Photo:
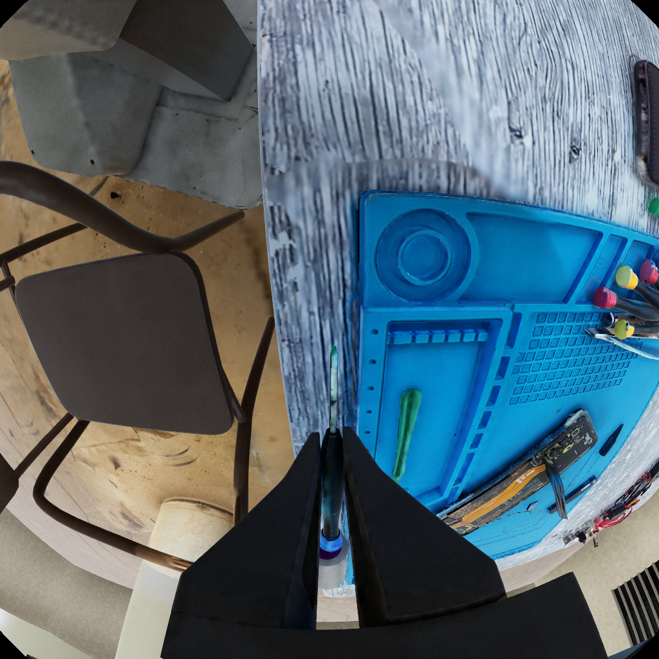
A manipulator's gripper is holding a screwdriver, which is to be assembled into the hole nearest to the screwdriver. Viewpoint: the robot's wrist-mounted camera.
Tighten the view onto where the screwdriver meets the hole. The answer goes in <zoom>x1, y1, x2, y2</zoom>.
<zoom>290, 480, 390, 580</zoom>
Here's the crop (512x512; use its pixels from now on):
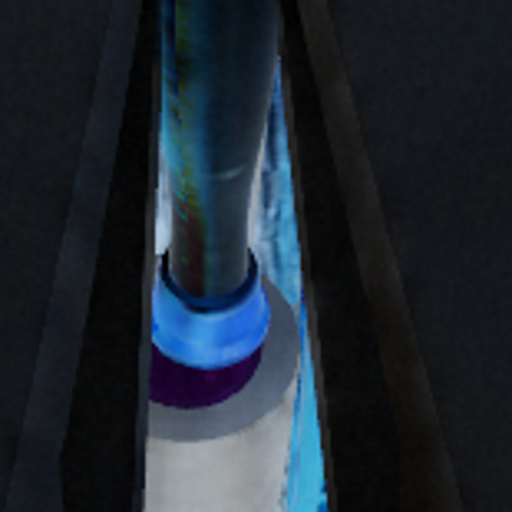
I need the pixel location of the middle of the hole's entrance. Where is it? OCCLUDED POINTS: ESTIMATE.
(187, 343)
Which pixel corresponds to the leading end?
(207, 320)
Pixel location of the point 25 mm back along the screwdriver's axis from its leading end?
(209, 205)
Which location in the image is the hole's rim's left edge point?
(123, 343)
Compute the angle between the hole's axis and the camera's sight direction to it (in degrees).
21
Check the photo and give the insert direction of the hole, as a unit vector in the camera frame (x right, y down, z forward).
[0.00, 0.88, 0.47]
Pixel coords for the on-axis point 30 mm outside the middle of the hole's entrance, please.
(185, 233)
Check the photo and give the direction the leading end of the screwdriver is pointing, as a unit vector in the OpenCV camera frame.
[-0.01, 0.92, 0.39]
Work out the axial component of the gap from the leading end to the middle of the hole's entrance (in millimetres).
7.6
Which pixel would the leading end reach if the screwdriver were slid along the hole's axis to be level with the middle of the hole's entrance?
(207, 345)
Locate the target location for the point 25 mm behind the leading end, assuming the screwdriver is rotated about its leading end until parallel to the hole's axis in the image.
(208, 224)
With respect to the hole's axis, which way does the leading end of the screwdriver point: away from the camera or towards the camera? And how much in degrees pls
5° towards
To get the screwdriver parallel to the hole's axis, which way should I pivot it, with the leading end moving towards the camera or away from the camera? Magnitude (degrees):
5° away
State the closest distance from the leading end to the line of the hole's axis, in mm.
2.1
